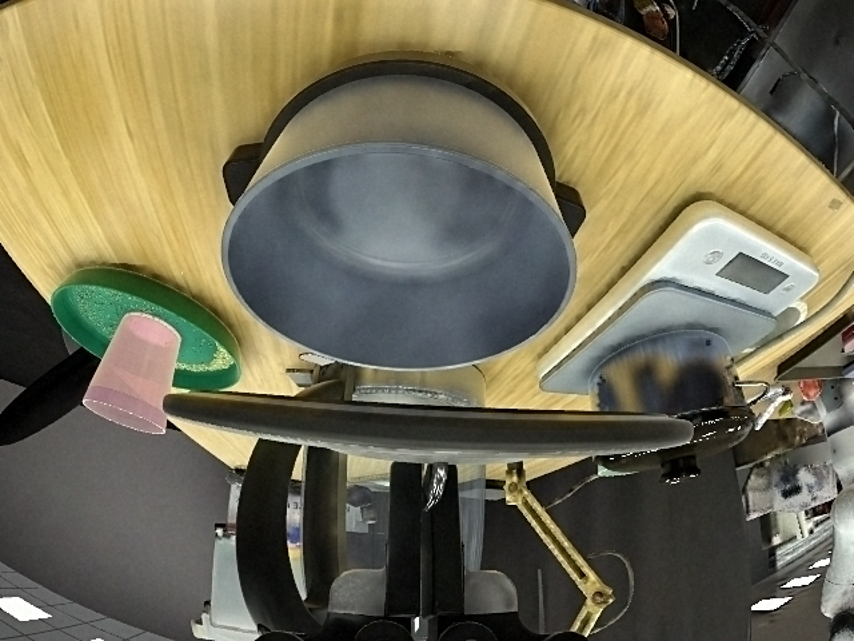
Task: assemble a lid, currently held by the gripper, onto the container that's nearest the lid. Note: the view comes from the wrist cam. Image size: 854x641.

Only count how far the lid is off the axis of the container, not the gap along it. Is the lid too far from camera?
No
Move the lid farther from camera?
Yes
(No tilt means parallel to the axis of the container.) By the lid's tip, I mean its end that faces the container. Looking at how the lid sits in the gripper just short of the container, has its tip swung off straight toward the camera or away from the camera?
Its tip has swung 16° toward the camera.
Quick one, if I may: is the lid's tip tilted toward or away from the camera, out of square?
Toward
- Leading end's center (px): (427, 419)
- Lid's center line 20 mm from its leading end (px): (423, 499)
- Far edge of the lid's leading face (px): (419, 423)
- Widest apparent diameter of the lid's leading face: 519 px
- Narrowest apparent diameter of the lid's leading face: 27 px
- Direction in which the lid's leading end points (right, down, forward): [0.05, -0.96, 0.27]
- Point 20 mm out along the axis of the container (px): (392, 349)
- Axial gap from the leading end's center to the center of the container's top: 48.0 mm
